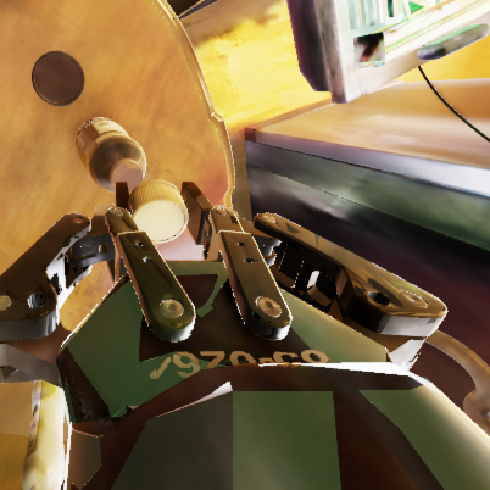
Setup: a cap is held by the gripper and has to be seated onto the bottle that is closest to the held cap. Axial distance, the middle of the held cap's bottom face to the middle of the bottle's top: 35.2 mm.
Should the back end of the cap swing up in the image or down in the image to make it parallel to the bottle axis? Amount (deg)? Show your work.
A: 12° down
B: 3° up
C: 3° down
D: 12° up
Leading end at [154, 202]
20 mm back along its center line: [160, 223]
If it were straight, that would be at [166, 216]
The difference has a component of 6.9 px down in the image
At about 1.67 px/mm, that's 6.9 / 1.67 = 4.1 mm
Its back end leans asin(4.1 / 20) = 12° that way, so its leading end points up in the image
=> D
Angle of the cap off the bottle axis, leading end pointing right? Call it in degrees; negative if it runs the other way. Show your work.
Leading end at [154, 202]
20 mm back along its center line: [160, 223]
If it were straight, that would be at [166, 216]
The difference has a component of 5.4 px left
At about 1.74 px/mm, that's 5.4 / 1.74 = 3.1 mm
Its back end leans asin(3.1 / 20) = 9° that way, so its leading end points right
=> +9
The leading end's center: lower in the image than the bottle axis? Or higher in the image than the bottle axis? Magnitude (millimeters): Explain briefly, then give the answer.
Leading end at [154, 202], bottle at [133, 183]
Gap along the axis ≈ 35.2 mm
Pushed straight on, it lands at [138, 184]
Its miss has a component of 1.1 px down in the image
Scale that way ≈ 1.28 px/mm
Offset = 1.1 / 1.28 = 0.9 mm
=> 0.9 mm lower
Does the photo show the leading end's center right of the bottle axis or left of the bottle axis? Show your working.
Leading end at [154, 202], bottle at [133, 183]
Gap along the axis ≈ 35.2 mm
Pushed straight on, it lands at [138, 184]
Its miss has a component of 4.6 px right
Scale that way ≈ 1.31 px/mm
Offset = 4.6 / 1.31 = 3.5 mm
=> right
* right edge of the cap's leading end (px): [181, 203]
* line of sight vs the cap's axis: 36°
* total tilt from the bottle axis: 15°
